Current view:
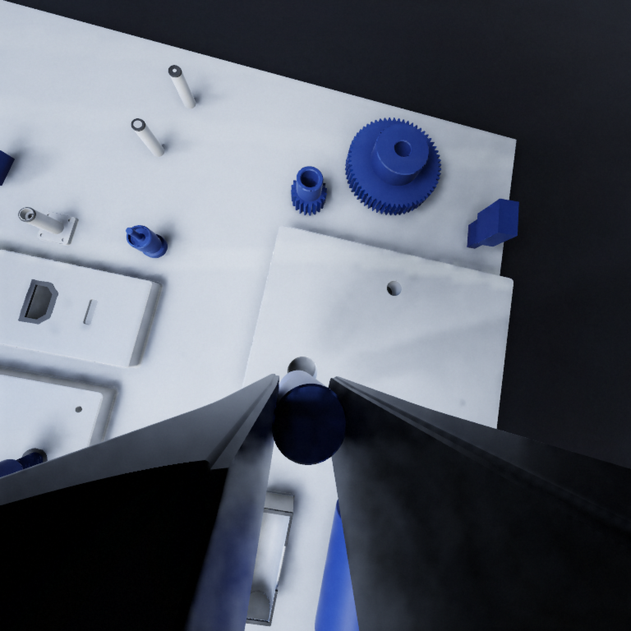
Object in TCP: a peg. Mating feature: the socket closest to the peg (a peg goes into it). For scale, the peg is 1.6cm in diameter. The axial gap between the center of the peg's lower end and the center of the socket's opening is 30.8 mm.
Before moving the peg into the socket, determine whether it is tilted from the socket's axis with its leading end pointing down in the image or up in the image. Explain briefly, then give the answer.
Leading end at (297, 389)
30 mm back along its center line: (303, 404)
If it were straight, that would be at (297, 414)
The difference has a component of 9.9 px up in the image
At about 3.55 px/mm, that's 9.9 / 3.55 = 2.8 mm
Its rear end leans asin(2.8 / 30) = 5° that way, so its leading end points down in the image
=> down
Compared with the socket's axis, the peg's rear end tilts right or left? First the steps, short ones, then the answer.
Leading end at (297, 389)
30 mm back along its center line: (303, 404)
If it were straight, that would be at (297, 414)
The difference has a component of 6.2 px right
At about 3.45 px/mm, that's 6.2 / 3.45 = 1.8 mm
Its rear end leans asin(1.8 / 30) = 3° that way, so its leading end points left
=> right
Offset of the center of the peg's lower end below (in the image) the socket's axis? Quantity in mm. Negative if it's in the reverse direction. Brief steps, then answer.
Leading end at (297, 389), socket at (302, 371)
Gap along the axis ≈ 30.8 mm
Pushed straight in, it lands at (297, 376)
Its miss has a component of 4.6 px down in the image
Scale that way ≈ 1.82 px/mm
Offset = 4.6 / 1.82 = 2.5 mm
=> +2.5
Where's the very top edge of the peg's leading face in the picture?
(297, 370)
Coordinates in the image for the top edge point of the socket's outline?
(302, 356)
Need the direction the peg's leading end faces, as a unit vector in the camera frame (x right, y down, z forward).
[-0.13, 0.18, 0.97]
